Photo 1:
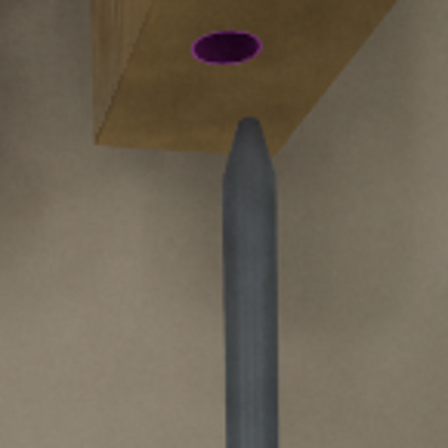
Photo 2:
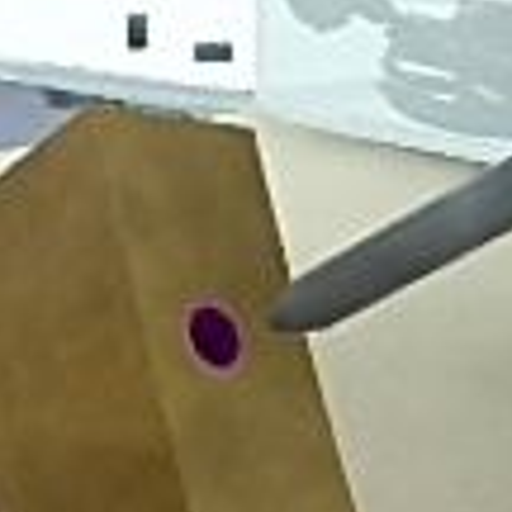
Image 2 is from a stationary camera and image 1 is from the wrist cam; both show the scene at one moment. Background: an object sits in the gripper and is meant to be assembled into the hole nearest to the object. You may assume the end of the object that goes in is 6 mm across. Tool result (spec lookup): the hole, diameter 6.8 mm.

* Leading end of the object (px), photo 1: (248, 119)
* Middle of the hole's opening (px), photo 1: (226, 48)
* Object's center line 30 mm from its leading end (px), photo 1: (252, 415)
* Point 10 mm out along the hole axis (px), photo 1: (226, 153)
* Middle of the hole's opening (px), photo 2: (214, 337)
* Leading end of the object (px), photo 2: (274, 324)
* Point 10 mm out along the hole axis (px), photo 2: (278, 302)
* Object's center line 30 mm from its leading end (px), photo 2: (496, 201)
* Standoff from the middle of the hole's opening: 6.3 mm
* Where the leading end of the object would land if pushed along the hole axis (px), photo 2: (235, 344)
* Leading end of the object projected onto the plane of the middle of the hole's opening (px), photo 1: (248, 54)

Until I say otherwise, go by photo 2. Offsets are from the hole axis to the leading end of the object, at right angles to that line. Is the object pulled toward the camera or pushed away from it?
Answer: pushed

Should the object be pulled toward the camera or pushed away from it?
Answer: pulled

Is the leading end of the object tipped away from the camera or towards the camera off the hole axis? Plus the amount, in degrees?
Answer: Towards, 1°

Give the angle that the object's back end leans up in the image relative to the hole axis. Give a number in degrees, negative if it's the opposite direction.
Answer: +1

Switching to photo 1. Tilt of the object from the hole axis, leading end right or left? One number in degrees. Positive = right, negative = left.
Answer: -1

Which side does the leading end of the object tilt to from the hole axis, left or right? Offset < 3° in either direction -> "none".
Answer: none
